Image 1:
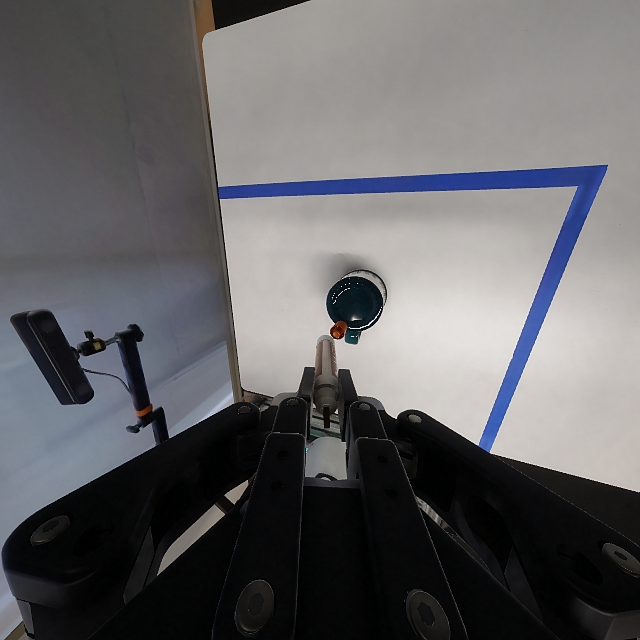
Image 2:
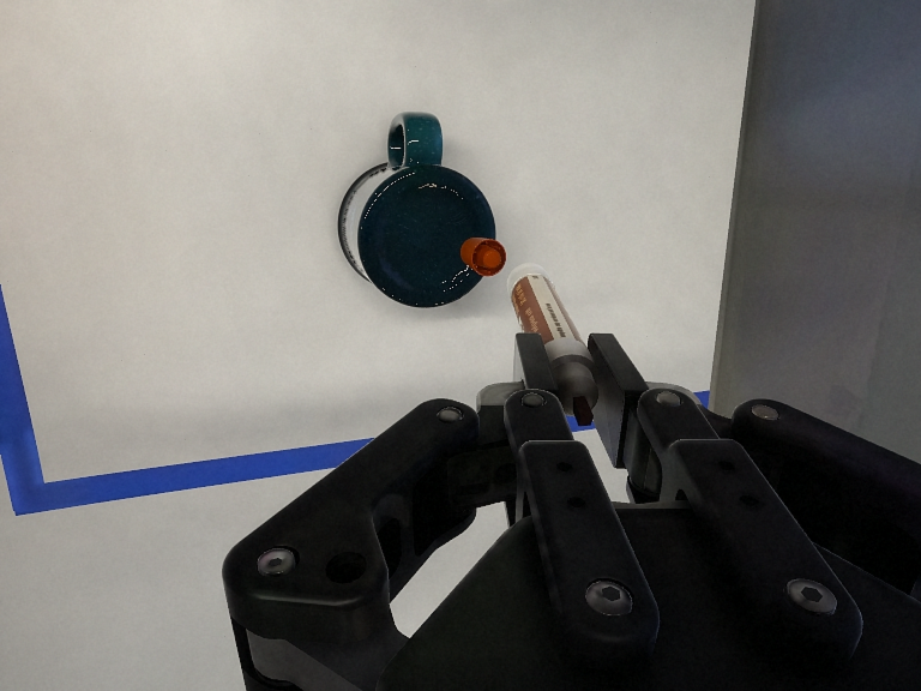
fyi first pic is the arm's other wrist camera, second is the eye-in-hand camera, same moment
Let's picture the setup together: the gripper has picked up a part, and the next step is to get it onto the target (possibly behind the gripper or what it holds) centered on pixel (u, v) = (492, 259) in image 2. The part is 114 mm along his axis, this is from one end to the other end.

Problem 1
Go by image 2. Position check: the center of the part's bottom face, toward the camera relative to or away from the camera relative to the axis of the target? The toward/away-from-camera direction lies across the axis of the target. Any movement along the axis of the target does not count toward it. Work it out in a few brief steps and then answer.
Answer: Image 2: leading end at (528, 283), target at (492, 259)
Image 1: leading end at (325, 343), target at (336, 334)
Let g be the gap along the axis, d the offset away from image 2's camera, and s the offset downward in image 2
s ≈ 3.9 mm
In image 2 it looks 17.3 mm out along the axis: 0.38 g + 0.93 d - 0.02 s = 17.3
In image 1 it looks 13.1 mm out along the axis: 0.44 g + 0.06 d - 0.9 s = 13.1
Solving: g = 37.3 mm, d = 3.5 mm
=> Away
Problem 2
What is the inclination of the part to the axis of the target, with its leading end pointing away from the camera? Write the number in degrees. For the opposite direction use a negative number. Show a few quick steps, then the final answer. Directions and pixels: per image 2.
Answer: Leading end at (528, 283)
50 mm back along its center line: (546, 326)
If it were straight, that would be at (588, 308)
The difference has a component of 27.7 px toward the camera
At about 2.55 px/mm, that's 27.7 / 2.55 = 10.9 mm
Its back end leans asin(10.9 / 50) = 13° that way, so its leading end points away from the camera
=> 13
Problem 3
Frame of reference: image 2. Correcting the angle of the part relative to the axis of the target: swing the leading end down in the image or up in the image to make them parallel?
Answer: Down
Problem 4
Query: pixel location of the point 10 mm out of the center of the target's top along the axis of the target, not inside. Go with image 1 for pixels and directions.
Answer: (333, 337)
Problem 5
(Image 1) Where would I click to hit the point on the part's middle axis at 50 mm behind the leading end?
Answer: (325, 364)
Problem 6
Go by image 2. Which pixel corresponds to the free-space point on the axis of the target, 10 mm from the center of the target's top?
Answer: (500, 262)
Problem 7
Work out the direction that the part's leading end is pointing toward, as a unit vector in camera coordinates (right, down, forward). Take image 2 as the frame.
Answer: [-0.02, -0.39, 0.92]
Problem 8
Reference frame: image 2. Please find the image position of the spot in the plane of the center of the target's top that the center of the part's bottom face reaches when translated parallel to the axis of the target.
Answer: (496, 269)
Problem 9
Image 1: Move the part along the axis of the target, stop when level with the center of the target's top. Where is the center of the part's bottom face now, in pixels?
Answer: (334, 330)
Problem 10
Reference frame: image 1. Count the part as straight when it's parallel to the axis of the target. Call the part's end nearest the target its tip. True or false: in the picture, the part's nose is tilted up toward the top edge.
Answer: False
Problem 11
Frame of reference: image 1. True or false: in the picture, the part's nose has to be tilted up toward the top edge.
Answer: True
